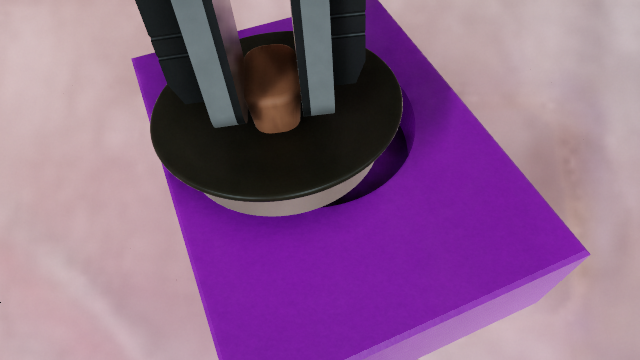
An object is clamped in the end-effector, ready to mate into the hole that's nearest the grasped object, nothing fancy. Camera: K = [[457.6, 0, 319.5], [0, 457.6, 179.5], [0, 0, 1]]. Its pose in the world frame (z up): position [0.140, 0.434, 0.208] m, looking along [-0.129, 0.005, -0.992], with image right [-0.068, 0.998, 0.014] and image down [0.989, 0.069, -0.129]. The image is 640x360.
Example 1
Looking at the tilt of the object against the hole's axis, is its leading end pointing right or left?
Right

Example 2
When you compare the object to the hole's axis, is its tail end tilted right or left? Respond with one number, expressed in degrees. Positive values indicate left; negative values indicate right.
3.8

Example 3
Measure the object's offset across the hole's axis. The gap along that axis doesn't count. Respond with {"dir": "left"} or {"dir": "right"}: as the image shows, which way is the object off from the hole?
{"dir": "left"}

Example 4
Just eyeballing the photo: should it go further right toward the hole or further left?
It should go further right.

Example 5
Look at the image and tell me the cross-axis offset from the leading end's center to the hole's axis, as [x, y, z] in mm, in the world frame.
[-11.6, 5.7, -5.7]

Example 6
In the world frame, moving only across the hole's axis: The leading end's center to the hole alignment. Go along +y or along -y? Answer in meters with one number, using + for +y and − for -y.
0.0057

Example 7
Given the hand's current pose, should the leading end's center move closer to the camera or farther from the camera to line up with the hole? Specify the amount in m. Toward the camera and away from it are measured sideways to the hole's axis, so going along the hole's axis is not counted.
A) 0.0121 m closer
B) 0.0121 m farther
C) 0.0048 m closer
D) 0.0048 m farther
B

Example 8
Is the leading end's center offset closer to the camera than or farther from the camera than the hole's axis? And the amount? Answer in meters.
0.0121 m closer

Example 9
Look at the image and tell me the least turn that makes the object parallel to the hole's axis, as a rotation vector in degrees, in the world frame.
[-4, 6, -2]

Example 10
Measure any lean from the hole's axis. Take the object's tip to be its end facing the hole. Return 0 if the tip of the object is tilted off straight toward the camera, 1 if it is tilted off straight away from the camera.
0

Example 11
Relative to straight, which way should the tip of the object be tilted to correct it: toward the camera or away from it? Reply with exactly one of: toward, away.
away

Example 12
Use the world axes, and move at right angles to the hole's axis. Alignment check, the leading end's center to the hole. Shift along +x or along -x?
-x

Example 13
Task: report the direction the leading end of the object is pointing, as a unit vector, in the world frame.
[0.54, 0.12, -0.84]
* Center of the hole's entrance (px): (308, 117)
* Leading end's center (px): (283, 140)
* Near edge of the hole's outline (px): (315, 208)
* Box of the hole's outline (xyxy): [201, 47, 415, 207]
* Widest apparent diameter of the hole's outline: 214 px
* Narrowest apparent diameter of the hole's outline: 160 px
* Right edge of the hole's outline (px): (413, 111)
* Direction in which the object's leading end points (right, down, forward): [0.07, 0.65, 0.76]
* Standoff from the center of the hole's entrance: 0.0049 m
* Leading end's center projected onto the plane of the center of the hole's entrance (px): (284, 151)
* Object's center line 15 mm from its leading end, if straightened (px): (279, 99)
